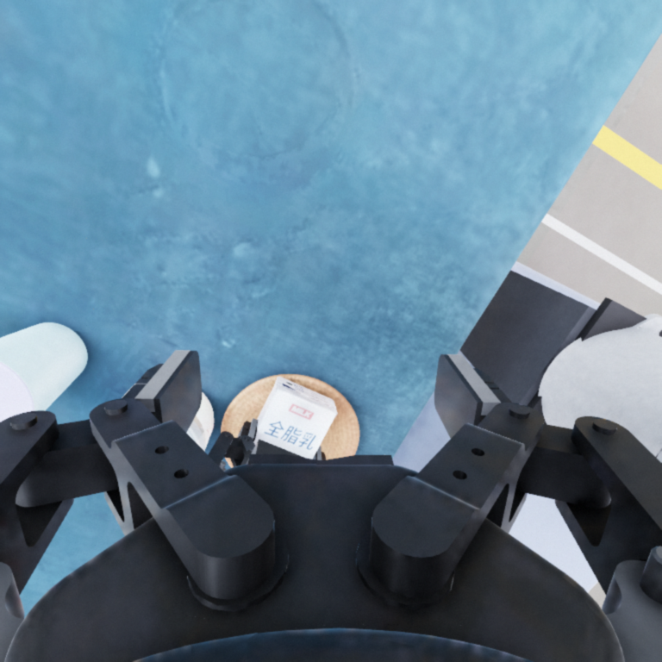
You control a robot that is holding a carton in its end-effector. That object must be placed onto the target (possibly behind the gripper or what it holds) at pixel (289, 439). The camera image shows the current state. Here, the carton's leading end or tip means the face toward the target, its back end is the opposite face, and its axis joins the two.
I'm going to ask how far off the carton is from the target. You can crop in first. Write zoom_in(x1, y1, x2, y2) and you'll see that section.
zoom_in(100, 260, 400, 560)
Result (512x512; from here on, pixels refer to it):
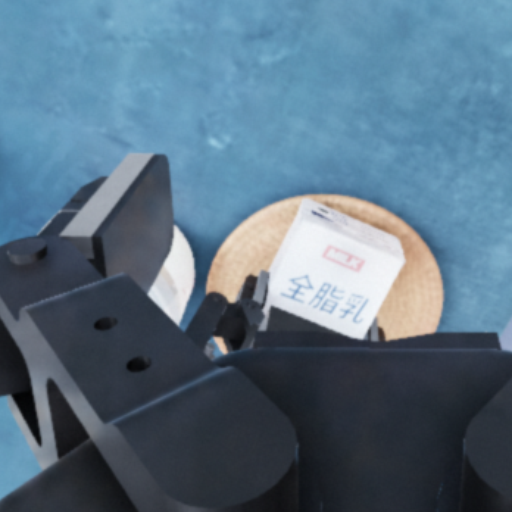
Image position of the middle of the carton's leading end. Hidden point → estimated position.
(314, 289)
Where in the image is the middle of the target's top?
(324, 306)
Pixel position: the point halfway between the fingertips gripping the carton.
(312, 306)
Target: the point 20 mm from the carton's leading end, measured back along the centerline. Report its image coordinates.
(314, 304)
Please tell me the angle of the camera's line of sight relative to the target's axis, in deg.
34.7
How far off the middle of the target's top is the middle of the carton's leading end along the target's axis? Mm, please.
9 mm
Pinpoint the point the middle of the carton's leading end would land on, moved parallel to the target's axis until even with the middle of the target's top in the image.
(315, 281)
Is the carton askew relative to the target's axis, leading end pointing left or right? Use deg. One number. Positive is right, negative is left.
-2.7
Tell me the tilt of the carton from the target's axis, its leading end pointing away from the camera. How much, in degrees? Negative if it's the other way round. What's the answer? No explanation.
7.8
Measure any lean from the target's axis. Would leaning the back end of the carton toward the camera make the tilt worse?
Yes
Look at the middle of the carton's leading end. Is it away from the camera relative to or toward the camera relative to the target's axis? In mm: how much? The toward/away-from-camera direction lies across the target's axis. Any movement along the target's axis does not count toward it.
18 mm toward
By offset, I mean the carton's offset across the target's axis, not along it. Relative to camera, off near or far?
Near
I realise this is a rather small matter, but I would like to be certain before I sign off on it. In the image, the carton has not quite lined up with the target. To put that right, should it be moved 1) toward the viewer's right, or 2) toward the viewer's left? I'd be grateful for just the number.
1
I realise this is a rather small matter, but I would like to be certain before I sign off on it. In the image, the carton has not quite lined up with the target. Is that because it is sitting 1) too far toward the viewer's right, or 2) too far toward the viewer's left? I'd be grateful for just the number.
2
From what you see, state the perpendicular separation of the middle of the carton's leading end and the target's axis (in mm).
19
